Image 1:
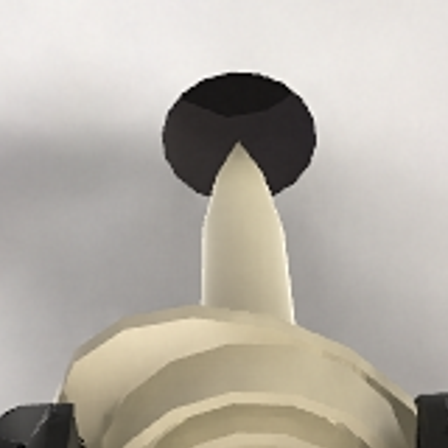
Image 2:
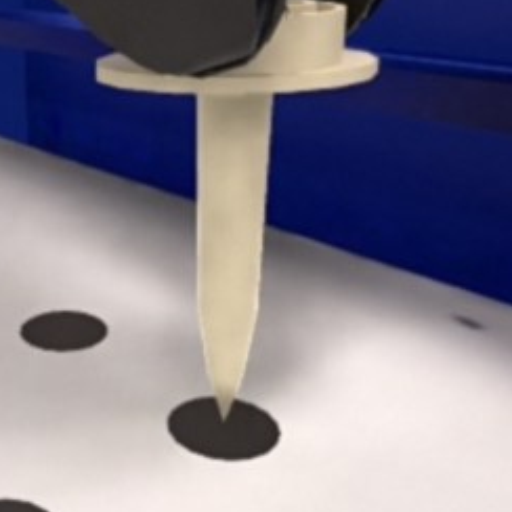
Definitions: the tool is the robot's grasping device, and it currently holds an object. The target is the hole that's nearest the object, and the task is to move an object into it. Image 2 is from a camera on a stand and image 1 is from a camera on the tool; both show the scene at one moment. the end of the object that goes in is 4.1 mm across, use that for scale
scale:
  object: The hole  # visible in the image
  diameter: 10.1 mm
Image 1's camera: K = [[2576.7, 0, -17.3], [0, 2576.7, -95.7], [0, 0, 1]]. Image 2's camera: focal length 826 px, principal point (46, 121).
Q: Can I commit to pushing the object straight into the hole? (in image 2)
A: Yes. It's lined up and straight, so slide it straight in.
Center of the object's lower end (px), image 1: (238, 141)
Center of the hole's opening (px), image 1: (239, 138)
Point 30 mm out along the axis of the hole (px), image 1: (254, 424)
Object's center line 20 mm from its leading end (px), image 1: (247, 319)
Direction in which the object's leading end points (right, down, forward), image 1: [0.06, -0.45, 0.89]
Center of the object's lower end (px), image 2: (223, 422)
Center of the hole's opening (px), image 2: (222, 426)
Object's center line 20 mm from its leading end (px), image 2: (230, 215)
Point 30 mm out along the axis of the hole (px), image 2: (230, 107)
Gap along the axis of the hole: 0.4 mm
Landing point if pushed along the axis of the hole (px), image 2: (223, 426)
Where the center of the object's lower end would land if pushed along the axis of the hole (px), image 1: (237, 137)
